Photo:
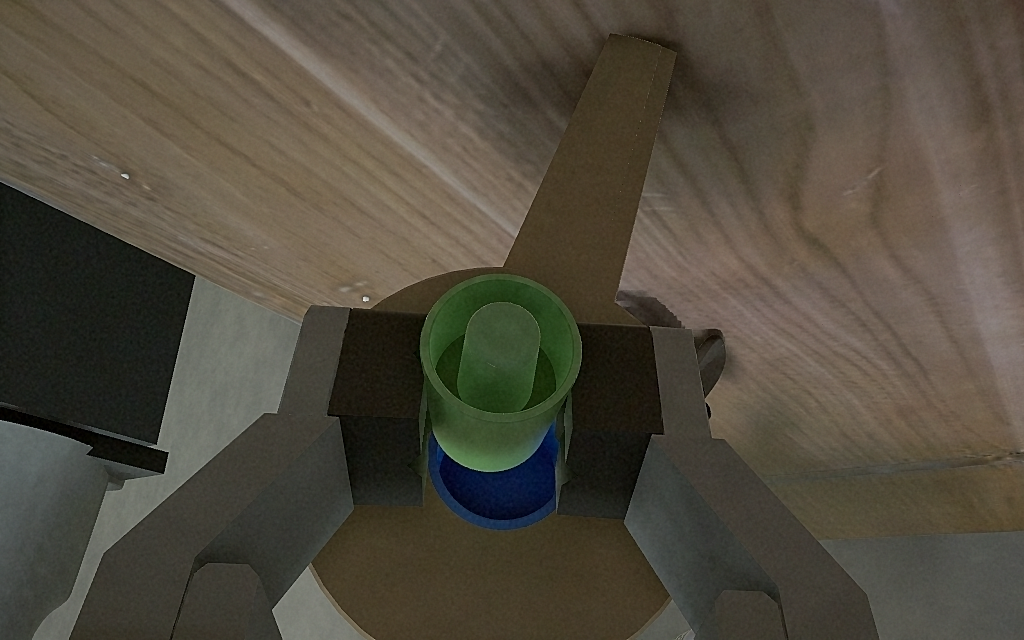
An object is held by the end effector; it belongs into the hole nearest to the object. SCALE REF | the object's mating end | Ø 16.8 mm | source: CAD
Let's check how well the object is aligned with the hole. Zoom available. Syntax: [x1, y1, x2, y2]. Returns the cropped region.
[380, 320, 650, 590]
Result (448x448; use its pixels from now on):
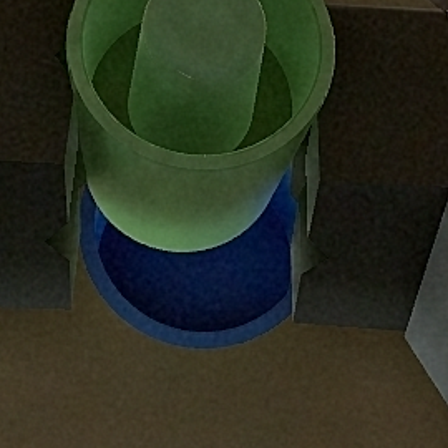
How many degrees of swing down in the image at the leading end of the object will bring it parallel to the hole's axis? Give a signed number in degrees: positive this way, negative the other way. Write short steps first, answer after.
Leading end at (181, 156)
20 mm back along its center line: (198, 63)
If it were straight, that would be at (193, 67)
The difference has a component of 4.1 px up in the image
At about 14.0 px/mm, that's 4.1 / 14.0 = 0.3 mm
Its back end leans asin(0.3 / 20) = 1° that way, so its leading end points down in the image
Final answer: -1
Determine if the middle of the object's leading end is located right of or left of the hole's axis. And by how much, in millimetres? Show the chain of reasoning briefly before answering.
Leading end at (181, 156), hole at (203, 222)
Gap along the axis ≈ 18.8 mm
Pushed straight in, it lands at (173, 216)
Its miss has a component of 29.9 px left
Scale that way ≈ 10.75 px/mm
Offset = 29.9 / 10.75 = 2.8 mm
Final answer: left, 2.8 mm
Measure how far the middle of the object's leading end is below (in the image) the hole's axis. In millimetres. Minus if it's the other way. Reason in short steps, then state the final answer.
Leading end at (181, 156), hole at (203, 222)
Gap along the axis ≈ 18.8 mm
Pushed straight in, it lands at (173, 216)
Its miss has a component of 5.2 px up in the image
Scale that way ≈ 10.55 px/mm
Offset = 5.2 / 10.55 = 0.5 mm
Final answer: -0.5
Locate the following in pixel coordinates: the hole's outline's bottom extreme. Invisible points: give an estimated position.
(202, 332)
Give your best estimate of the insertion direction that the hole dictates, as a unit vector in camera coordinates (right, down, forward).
[-0.07, 0.40, 0.91]
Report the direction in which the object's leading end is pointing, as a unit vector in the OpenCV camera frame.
[-0.08, 0.42, 0.91]
